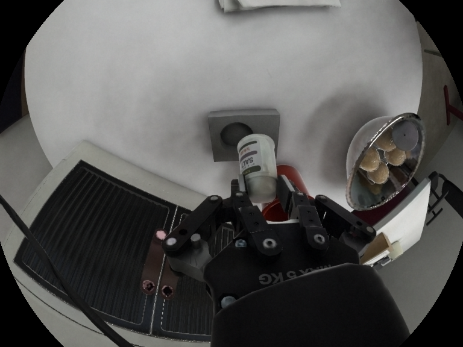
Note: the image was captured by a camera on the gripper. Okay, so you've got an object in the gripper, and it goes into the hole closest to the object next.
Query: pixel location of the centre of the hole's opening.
[236, 138]

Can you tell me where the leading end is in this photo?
[255, 146]

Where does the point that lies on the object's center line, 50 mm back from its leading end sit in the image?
[260, 183]

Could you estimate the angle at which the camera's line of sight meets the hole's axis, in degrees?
27 degrees

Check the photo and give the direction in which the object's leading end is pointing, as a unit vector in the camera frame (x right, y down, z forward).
[-0.02, -0.86, 0.52]

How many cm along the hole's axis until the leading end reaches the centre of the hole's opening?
Unclear from this far: roughly 1.80 to 4.10 cm. A closer look would help.

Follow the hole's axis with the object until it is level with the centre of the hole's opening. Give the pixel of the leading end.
[253, 138]

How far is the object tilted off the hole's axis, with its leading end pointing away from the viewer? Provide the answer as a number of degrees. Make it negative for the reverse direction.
-20

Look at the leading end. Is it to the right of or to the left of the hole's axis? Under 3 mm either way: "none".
Right

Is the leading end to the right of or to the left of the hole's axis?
Right
